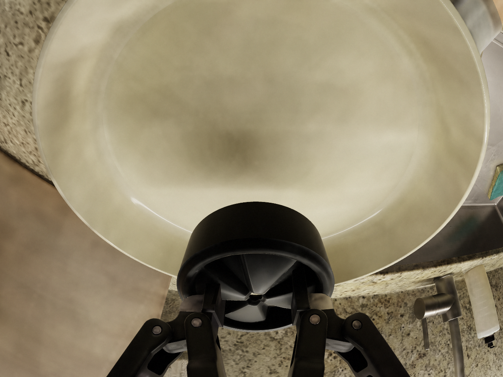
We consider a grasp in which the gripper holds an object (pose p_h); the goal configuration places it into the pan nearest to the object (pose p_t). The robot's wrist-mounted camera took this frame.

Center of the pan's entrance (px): (253, 223)
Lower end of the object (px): (255, 259)
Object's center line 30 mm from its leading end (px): (255, 299)
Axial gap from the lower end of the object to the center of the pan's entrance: 15.1 mm
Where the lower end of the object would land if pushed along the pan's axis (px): (256, 238)
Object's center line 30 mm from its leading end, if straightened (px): (252, 306)

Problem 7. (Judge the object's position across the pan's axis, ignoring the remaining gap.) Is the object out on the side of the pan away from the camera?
Yes

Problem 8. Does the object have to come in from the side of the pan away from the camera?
Yes

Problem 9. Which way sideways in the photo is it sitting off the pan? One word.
right

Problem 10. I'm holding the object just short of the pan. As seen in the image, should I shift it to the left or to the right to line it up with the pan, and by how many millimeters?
To the left, 2.9 mm

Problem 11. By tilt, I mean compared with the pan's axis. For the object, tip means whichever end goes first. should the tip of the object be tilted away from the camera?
no

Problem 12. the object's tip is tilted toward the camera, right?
no

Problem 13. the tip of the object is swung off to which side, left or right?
left

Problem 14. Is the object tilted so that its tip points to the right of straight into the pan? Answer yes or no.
no
